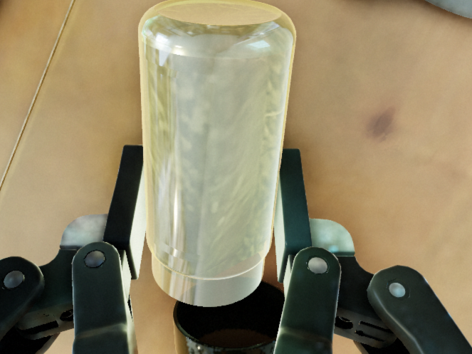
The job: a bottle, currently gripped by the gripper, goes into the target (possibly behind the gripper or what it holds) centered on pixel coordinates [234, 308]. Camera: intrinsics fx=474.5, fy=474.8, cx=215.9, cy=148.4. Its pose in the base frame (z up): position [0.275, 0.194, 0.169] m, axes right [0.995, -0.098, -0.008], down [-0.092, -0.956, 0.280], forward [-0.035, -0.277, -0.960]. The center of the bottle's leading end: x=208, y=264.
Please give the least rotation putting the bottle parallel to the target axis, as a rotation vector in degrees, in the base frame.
[-12, 1, 4]
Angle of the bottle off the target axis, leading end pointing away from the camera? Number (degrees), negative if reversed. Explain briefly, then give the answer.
If it were straight, the bottle would be seen about 60° from end-on
It's seen about 48° from end-on
Its back end leans 60 - 48 = 12° towards the camera, so its leading end points away from the camera
So: 12
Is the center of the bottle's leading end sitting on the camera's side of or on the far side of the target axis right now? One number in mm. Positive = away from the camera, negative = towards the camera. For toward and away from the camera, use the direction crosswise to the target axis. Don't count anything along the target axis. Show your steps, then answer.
Leading end at x=208, y=264, target at x=234, y=308
Gap along the axis ≈ 15.6 mm
Pushed straight in, it lands at x=209, y=302
Its miss has a component of 6.7 px away from the camera
Scale that way ≈ 1.63 px/mm
Offset = 6.7 / 1.63 = 4.1 mm
So: 4.1
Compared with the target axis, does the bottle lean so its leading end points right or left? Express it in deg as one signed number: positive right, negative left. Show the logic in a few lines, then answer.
Leading end at x=208, y=264
50 mm back along its center line: x=212, y=140
If it were straight, that would be at x=202, y=128
The difference has a component of 10.3 px right
At about 3.14 px/mm, that's 10.3 / 3.14 = 3.3 mm
Its back end leans asin(3.3 / 50) = 4° that way, so its leading end points left
So: -4
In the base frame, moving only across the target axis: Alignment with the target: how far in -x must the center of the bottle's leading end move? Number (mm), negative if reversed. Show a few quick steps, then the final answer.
Move right ≈ 8.9 mm, along [1.00, -0.07, -0.02]
Move away from the camera ≈ -4.1 mm, along [-0.02, 0.00, -1.00]
x: 8.9 × 1.0 + -4.1 × -0.02 = 9.0 mm
So: -9.0
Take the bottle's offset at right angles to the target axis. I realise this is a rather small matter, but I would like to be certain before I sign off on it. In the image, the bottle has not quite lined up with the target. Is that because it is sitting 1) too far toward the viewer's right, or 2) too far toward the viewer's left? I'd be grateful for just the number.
2
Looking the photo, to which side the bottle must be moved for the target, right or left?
Right
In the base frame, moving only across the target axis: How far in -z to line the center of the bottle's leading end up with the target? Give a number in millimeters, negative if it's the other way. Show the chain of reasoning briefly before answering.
Move right ≈ 8.9 mm, along [1.00, -0.07, -0.02]
Move away from the camera ≈ -4.1 mm, along [-0.02, 0.00, -1.00]
z: 8.9 × -0.02 + -4.1 × -1.0 = 3.9 mm
So: -3.9
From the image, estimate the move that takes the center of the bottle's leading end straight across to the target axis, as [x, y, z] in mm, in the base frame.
[8.9, -0.6, 4.0]
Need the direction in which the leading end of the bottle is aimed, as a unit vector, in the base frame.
[-0.14, -0.97, -0.21]
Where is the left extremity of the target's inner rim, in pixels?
x=175, y=310
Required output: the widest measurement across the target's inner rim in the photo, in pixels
117
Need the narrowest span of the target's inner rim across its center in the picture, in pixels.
70
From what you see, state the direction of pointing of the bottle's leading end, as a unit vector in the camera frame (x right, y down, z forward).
[-0.04, 0.88, 0.48]
